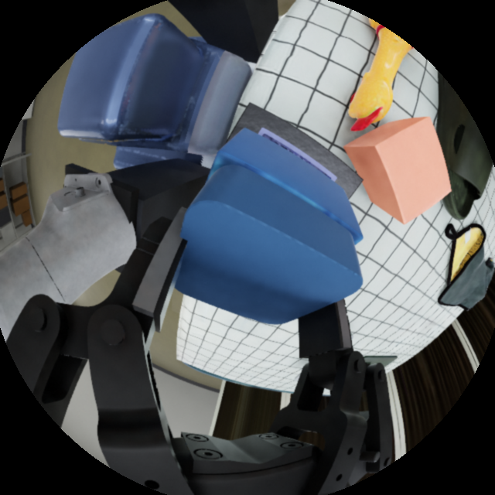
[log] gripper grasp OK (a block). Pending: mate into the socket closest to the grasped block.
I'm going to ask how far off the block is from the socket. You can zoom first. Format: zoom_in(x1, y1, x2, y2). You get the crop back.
zoom_in(80, 50, 360, 330)
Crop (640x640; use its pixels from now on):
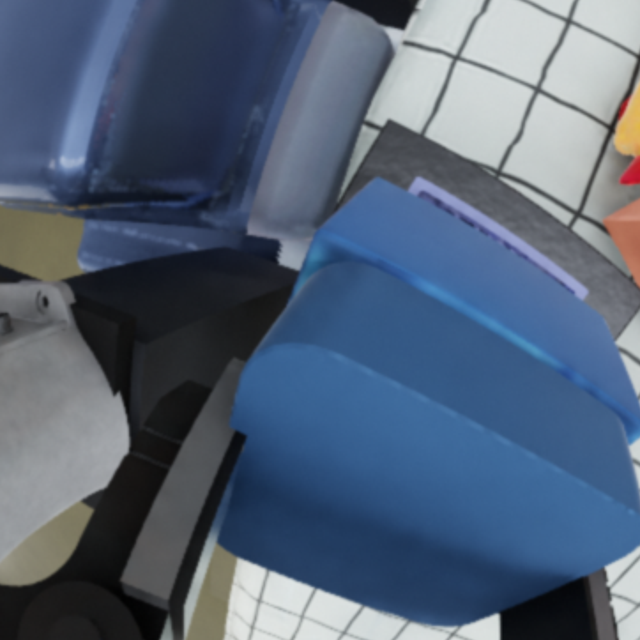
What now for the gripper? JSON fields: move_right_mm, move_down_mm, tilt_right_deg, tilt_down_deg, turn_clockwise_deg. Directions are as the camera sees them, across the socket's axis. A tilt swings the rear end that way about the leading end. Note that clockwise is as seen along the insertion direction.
{"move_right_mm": 4.6, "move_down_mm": 0.7, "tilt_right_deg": 2, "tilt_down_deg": -19, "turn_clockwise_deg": 1}
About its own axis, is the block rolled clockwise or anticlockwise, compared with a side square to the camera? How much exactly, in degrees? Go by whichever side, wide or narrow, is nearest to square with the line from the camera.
Clockwise, 22.0 deg
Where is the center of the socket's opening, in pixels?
(452, 312)
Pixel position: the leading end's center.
(433, 340)
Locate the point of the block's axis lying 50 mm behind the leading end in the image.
(404, 507)
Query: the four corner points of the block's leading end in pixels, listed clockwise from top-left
(375, 175), (605, 318), (467, 454), (288, 369)
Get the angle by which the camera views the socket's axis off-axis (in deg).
10.3 deg
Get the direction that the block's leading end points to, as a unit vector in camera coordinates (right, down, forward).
[0.18, -0.74, 0.65]
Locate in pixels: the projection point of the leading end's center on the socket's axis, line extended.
(451, 344)
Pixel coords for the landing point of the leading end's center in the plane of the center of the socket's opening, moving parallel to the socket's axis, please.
(439, 310)
